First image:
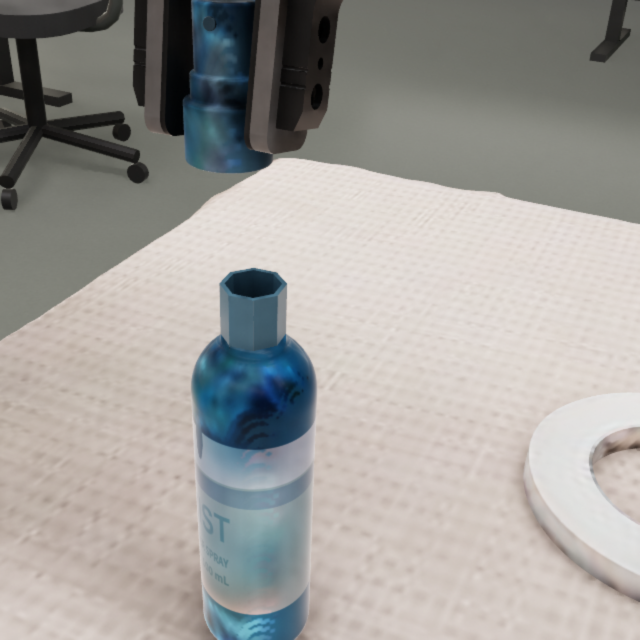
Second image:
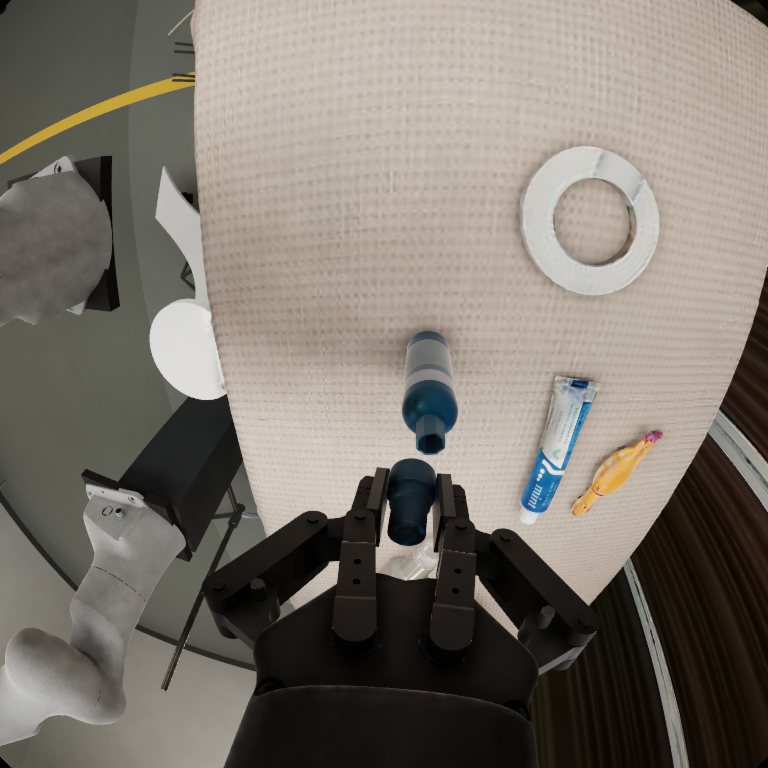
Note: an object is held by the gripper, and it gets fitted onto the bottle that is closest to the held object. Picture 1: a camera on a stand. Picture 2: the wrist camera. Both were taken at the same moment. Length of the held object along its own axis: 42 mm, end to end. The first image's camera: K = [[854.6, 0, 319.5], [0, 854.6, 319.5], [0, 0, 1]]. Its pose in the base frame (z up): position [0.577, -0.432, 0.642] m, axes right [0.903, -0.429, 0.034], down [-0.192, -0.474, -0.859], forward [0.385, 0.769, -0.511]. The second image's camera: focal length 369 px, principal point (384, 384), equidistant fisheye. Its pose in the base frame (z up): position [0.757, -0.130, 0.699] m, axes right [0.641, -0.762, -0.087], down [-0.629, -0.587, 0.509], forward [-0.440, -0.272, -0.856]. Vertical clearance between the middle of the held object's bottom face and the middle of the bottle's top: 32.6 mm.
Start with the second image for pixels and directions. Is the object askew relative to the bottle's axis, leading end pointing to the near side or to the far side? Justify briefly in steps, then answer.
Leading end at (413, 475)
30 mm back along its center line: (410, 517)
If it were straight, that would be at (411, 519)
The difference has a component of 2.2 px to the near side
At about 1.31 px/mm, that's 2.2 / 1.31 = 1.7 mm
Its back end leans asin(1.7 / 30) = 3° that way, so its leading end points to the far side
Answer: Far side

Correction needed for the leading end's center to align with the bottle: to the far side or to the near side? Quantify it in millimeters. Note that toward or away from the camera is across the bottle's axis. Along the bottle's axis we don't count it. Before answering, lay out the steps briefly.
The second image: leading end at (413, 475), bottle at (430, 444)
The first image: leading end at (229, 161), bottle at (253, 283)
Let g be the gap along the axis, d the offset away from the second image's camera, and s the offset to the right in the second image
s ≈ -9.7 mm
In the second image it looks 16.3 mm out along the axis: 0.64 g + 0.77 d + 0.03 s = 16.3
In the first image it looks 33.1 mm out along the axis: 0.88 g - 0.43 d - 0.2 s = 33.1
Solving: g = 32.7 mm, d = -5.6 mm
Answer: 5.6 mm to the far side
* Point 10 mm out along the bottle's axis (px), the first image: (253, 251)
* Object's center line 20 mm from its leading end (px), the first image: (228, 86)
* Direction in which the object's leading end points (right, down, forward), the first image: [-0.04, 0.89, 0.46]
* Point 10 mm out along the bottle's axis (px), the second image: (430, 455)
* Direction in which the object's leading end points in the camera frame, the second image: [0.11, -0.46, 0.88]
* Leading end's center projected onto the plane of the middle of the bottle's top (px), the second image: (414, 436)
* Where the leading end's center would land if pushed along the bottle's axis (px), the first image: (231, 267)

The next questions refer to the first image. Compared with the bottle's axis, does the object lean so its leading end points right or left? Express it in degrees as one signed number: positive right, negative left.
-1
